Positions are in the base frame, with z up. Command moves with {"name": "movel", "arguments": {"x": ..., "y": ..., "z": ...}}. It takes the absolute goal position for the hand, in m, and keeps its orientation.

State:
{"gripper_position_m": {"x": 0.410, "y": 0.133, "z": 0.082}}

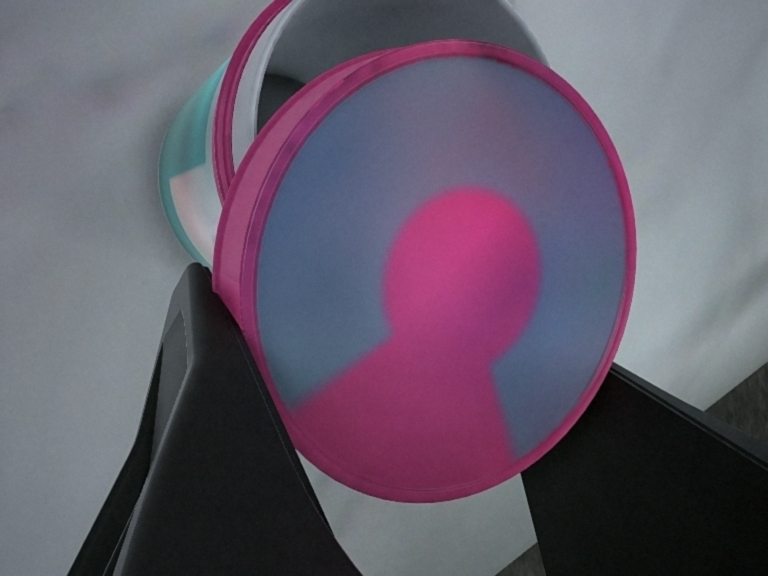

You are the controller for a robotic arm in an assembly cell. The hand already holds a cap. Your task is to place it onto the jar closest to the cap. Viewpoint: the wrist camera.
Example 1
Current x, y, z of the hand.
{"x": 0.410, "y": 0.133, "z": 0.082}
